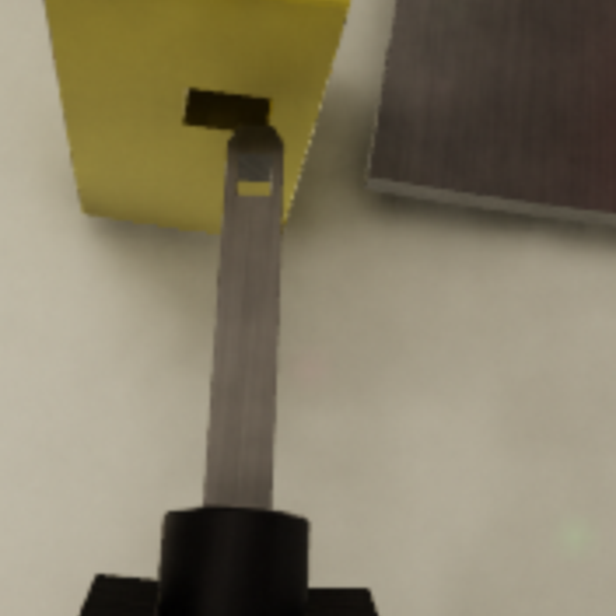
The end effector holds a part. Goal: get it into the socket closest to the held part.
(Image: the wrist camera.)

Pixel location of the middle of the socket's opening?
(227, 112)
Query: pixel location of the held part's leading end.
(256, 133)
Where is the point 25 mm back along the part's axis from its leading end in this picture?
(248, 288)
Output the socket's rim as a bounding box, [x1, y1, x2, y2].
[182, 87, 274, 135]
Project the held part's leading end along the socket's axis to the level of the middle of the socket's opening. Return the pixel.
(260, 98)
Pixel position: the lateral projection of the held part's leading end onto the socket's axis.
(222, 145)
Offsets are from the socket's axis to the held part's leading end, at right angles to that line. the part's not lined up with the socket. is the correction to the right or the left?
to the left
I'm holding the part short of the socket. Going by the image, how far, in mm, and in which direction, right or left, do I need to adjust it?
4.7 mm, left
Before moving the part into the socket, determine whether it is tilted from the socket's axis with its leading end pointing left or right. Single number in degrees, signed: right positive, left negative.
-3
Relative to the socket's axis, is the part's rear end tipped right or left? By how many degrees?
3° right
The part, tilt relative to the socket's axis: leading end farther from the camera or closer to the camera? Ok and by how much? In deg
7° farther
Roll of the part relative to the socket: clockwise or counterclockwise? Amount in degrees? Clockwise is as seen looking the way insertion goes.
Can't tell exactly from this view: probably between 9° clockwise and 21° counterclockwise. A closer look or another angle would help.
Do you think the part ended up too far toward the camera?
Yes
